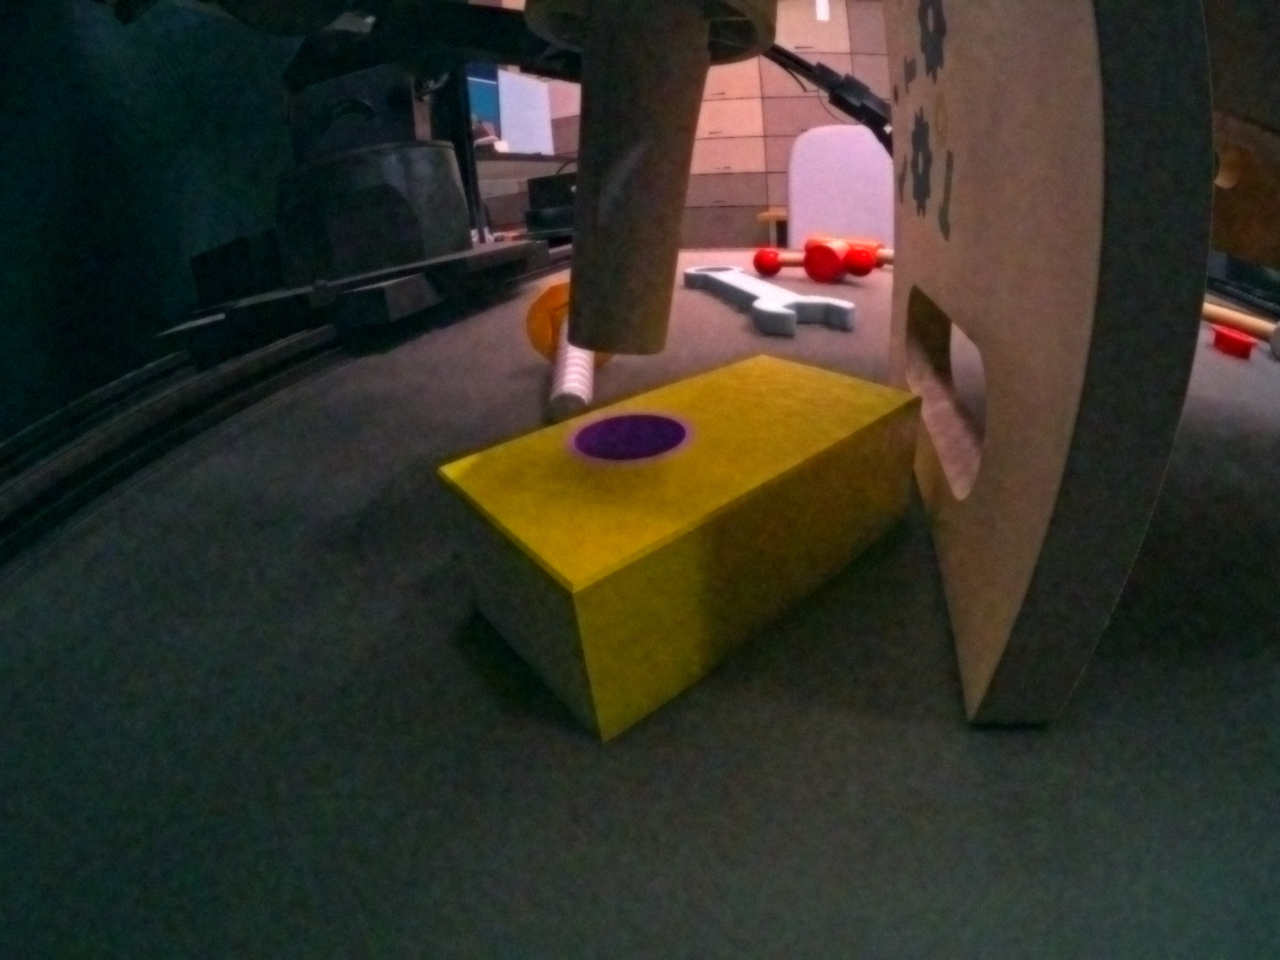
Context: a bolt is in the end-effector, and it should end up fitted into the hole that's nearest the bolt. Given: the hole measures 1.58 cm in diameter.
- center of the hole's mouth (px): (629, 435)
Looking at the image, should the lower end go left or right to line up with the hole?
right
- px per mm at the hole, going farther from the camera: 2.8
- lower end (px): (616, 345)
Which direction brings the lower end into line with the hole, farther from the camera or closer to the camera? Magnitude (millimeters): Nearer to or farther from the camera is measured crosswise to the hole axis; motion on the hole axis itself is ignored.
closer, 3 mm
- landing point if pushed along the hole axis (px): (623, 426)
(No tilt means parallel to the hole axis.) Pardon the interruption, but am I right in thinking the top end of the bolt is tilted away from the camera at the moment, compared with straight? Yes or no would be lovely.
Yes
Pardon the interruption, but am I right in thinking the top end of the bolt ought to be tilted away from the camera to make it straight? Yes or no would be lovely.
No
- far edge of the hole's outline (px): (627, 415)
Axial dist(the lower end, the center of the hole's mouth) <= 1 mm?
no
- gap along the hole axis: 12 mm
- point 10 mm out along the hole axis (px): (623, 367)
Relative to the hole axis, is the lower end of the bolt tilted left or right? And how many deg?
left, 10 degrees
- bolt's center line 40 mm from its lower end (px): (644, 66)
